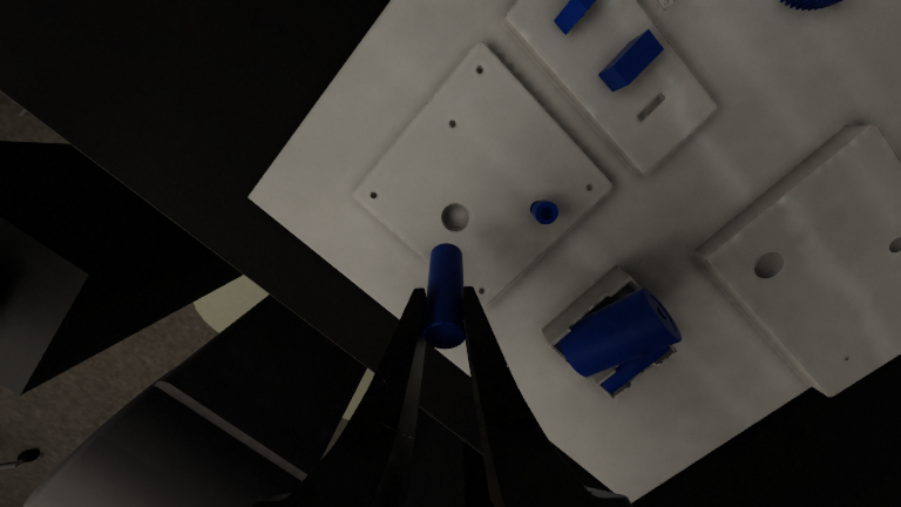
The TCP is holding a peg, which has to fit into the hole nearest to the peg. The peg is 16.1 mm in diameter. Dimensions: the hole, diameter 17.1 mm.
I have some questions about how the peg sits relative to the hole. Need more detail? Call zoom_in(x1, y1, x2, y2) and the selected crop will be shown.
zoom_in(350, 170, 560, 380)
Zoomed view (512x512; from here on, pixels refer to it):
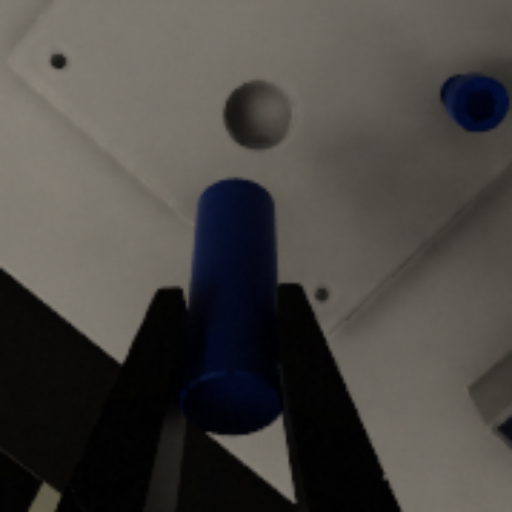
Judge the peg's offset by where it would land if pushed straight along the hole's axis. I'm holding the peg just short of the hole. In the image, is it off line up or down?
down
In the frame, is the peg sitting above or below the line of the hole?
Below
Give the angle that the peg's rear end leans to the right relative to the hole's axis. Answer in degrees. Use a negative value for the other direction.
0
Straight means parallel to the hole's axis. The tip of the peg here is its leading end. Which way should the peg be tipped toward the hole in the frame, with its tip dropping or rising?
dropping
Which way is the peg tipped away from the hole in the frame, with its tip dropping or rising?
rising
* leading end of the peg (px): (235, 208)
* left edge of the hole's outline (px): (224, 115)
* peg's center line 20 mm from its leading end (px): (234, 276)
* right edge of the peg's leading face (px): (275, 208)
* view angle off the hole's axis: 10°
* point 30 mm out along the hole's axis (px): (259, 141)
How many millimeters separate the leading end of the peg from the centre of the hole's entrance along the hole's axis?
Hard to tell when looking along the axis: roughly 21 to 41 mm. A look from the side would help.
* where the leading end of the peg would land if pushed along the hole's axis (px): (239, 164)
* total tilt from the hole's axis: 21°
